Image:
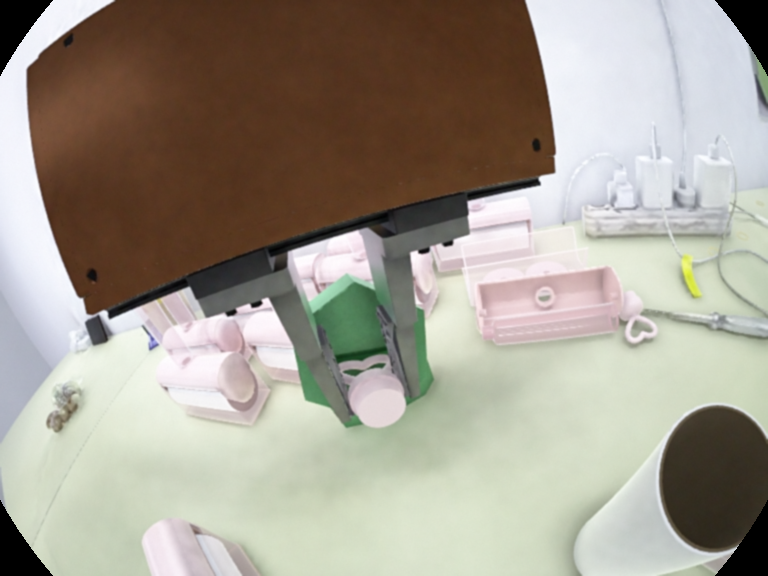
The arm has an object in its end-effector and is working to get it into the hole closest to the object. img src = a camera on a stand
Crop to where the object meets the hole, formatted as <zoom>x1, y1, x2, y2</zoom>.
<zoom>290, 300, 420, 430</zoom>
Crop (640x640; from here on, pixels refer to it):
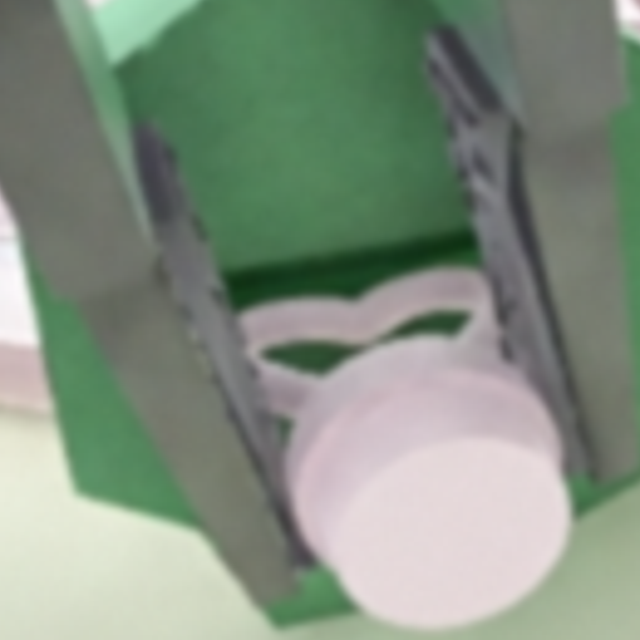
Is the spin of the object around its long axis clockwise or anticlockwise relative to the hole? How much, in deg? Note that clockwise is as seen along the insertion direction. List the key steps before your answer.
Across its leading end, its midline runs from [229, 321] to [466, 272]
Matched to the hole, that would run from [229, 319] to [466, 274]
So it's rolled about 1° anticlockwise
So: anticlockwise, 1 deg
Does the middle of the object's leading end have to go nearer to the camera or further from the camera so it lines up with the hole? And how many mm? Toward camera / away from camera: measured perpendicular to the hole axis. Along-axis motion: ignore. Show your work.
Leading end at [349, 297], hole at [363, 284]
Gap along the axis ≈ 0.6 mm
Pushed straight in, it lands at [348, 294]
Its miss has a component of 3.9 px further from the camera
Scale that way ≈ 9.08 px/mm
Offset = 3.9 / 9.08 = 0.4 mm
So: nearer, 0.4 mm
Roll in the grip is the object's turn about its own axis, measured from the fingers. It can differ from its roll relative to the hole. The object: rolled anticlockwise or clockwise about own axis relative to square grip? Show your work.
Across its leading end, its midline runs from [229, 321] to [466, 272]
Square in the fingers, that would run from [234, 336] to [463, 256]
So it's rolled about 9° clockwise
So: clockwise
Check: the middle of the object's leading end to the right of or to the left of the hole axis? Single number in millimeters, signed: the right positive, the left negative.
-1.8
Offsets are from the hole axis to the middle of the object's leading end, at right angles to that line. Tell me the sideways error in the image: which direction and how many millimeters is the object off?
Left, 1.8 mm
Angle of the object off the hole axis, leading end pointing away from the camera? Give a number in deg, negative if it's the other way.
-5
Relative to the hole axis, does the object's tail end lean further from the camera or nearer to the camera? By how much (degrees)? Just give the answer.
further, 5 deg
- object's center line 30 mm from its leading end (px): [424, 469]
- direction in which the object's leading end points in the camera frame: [-0.27, -0.26, 0.93]
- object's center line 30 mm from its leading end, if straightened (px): [410, 444]
